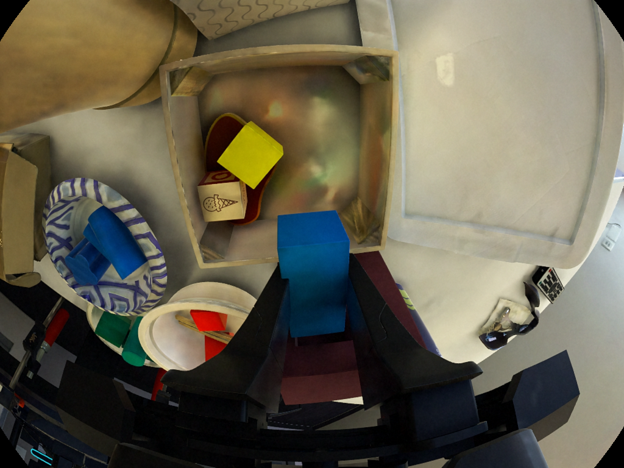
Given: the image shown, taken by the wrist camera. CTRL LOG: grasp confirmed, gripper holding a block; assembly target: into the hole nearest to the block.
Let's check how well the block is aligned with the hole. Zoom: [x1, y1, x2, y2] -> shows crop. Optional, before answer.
[210, 190, 420, 400]
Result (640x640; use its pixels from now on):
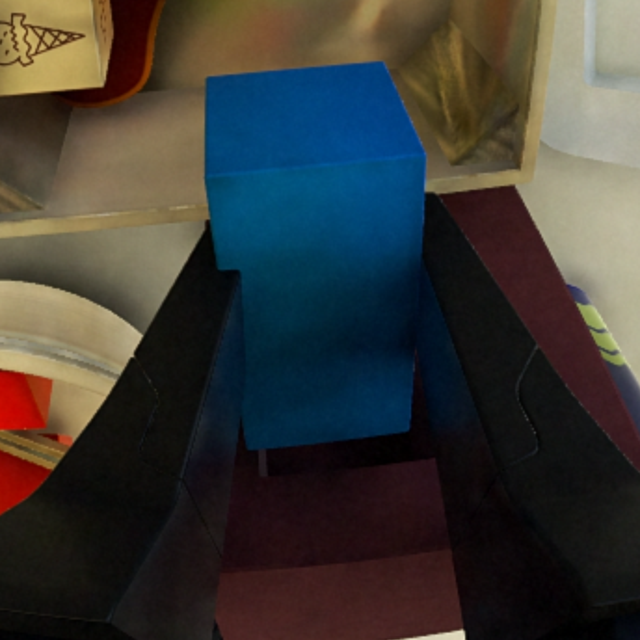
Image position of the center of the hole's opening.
(341, 399)
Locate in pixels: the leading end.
(319, 383)
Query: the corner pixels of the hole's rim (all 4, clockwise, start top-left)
(252, 346), (409, 331), (442, 457), (259, 477)
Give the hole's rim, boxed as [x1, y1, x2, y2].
[252, 331, 442, 477]
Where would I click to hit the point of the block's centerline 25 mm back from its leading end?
(313, 286)
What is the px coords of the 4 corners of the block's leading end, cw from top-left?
(239, 337), (380, 321), (409, 432), (247, 452)
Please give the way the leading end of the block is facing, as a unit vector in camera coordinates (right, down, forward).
[0.04, 0.86, 0.51]
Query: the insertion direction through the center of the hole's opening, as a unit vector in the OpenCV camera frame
[0.04, 0.86, 0.51]
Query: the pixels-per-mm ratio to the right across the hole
5.0
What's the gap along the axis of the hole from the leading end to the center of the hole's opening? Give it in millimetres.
8.2 mm
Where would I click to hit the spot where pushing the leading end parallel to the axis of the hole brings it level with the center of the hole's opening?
(320, 409)
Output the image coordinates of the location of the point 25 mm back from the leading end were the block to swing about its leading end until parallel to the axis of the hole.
(313, 286)
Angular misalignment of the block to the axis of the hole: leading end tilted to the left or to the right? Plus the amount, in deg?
0°
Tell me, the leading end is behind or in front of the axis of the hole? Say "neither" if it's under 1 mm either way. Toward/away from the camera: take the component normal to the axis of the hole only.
in front
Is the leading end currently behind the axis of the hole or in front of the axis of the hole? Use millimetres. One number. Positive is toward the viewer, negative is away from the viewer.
+2.3
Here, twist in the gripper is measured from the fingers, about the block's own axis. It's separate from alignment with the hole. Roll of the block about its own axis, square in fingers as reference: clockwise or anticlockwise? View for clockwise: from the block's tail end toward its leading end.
anticlockwise
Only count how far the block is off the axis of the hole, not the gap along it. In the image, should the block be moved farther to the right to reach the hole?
Yes
